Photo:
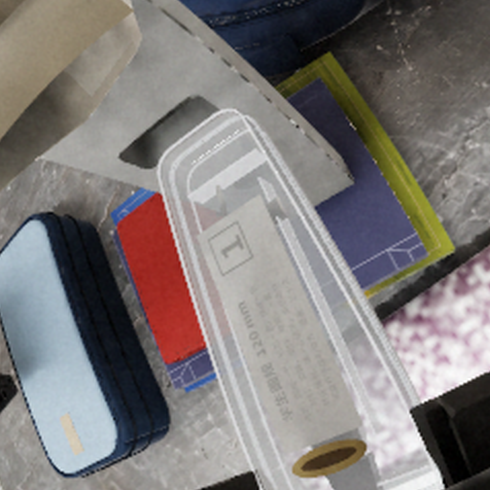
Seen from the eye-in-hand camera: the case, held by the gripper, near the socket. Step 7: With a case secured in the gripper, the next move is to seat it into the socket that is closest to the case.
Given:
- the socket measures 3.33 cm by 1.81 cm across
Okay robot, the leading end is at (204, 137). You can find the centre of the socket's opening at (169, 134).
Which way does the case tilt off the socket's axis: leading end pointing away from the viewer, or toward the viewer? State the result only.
Away
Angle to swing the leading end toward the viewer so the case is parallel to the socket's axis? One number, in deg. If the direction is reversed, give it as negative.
3
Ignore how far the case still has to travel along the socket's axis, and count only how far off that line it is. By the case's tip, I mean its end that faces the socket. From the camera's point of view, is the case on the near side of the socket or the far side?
The near side.
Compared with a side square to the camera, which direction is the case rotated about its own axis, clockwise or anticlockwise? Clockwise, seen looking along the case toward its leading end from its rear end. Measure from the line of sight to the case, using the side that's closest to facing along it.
Anticlockwise
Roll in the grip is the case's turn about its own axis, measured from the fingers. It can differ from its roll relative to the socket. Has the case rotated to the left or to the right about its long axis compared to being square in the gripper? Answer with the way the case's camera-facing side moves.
Left
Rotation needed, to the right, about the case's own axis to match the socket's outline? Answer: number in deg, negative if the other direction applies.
0
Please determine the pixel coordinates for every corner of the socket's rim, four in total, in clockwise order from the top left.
(114, 158), (194, 91), (226, 113), (150, 171)
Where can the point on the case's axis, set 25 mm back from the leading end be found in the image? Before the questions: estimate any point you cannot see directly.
(234, 207)
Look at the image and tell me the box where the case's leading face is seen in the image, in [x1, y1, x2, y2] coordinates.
[154, 99, 254, 169]
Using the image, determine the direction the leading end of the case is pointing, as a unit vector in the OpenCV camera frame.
[-0.40, -0.90, 0.18]
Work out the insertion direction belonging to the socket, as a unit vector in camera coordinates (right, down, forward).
[-0.41, -0.90, 0.14]
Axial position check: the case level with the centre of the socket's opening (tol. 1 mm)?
No
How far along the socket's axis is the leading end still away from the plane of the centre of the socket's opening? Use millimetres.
11.8 mm
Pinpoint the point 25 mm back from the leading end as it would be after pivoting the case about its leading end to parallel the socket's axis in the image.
(237, 208)
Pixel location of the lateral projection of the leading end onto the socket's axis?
(181, 163)
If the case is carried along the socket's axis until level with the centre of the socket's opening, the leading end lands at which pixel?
(191, 108)
